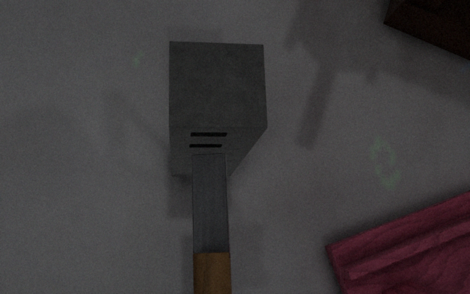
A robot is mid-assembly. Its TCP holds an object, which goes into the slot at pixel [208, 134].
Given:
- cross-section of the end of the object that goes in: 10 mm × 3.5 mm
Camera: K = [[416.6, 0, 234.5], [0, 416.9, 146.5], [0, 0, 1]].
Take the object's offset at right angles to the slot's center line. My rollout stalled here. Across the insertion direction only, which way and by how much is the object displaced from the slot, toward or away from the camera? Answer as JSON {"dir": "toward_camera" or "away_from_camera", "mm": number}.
{"dir": "toward_camera", "mm": 6}
